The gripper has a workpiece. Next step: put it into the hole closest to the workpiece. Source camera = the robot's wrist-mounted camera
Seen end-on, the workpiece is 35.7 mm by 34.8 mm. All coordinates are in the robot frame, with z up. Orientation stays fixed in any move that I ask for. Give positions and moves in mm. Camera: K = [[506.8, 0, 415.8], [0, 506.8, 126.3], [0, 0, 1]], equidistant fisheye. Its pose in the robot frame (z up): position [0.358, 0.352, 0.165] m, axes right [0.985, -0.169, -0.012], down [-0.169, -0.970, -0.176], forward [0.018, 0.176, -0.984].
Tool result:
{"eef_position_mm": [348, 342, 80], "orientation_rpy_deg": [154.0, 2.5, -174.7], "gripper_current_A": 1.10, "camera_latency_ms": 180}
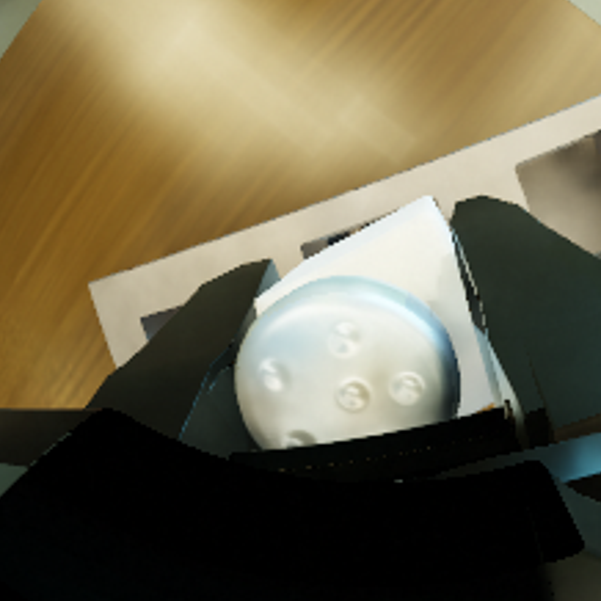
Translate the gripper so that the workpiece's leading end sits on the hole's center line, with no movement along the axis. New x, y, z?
[346, 343, 80]

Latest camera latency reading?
180 ms
